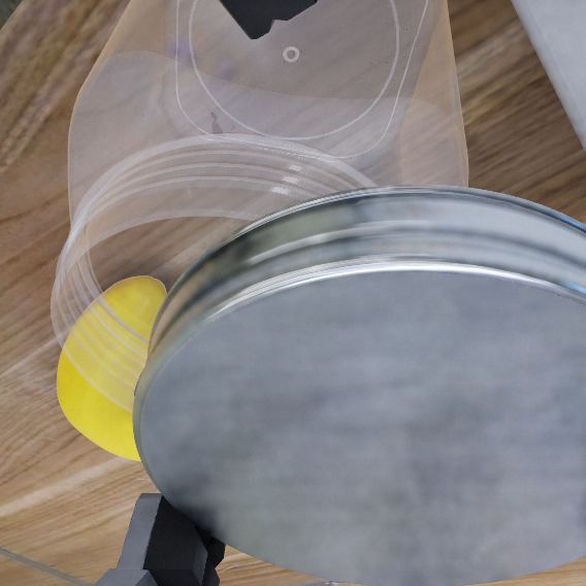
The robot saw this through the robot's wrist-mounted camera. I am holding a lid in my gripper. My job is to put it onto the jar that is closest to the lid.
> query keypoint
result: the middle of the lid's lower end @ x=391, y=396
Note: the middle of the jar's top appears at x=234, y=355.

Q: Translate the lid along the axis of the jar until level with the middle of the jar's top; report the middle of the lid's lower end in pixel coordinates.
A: x=390, y=328

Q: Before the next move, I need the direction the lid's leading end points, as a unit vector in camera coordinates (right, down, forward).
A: [0.12, -0.70, 0.71]

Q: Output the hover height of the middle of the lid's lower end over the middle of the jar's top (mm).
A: 15.3

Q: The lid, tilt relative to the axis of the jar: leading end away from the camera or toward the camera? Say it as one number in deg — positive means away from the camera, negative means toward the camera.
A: +6

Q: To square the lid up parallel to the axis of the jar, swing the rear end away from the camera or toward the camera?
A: Away

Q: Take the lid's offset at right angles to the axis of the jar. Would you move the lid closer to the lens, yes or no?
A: No

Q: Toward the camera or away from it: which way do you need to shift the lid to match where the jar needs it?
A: Away

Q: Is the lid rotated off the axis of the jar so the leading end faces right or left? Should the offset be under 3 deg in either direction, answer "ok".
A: ok
